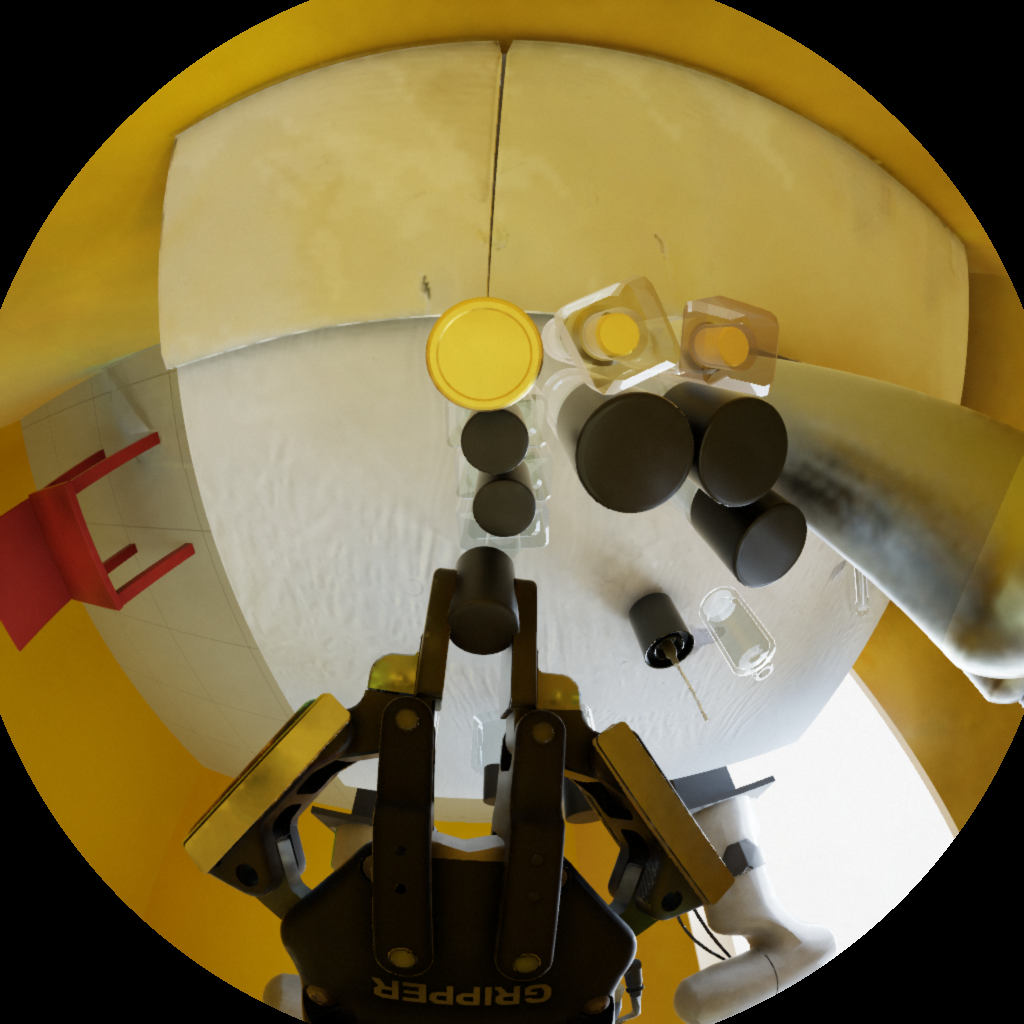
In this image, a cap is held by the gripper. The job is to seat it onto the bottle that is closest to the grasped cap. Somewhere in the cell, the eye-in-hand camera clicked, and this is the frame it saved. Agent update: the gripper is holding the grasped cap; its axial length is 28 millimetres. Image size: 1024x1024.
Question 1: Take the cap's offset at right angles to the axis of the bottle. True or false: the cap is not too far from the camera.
True
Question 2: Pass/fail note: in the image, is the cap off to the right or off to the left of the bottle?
Off to the left
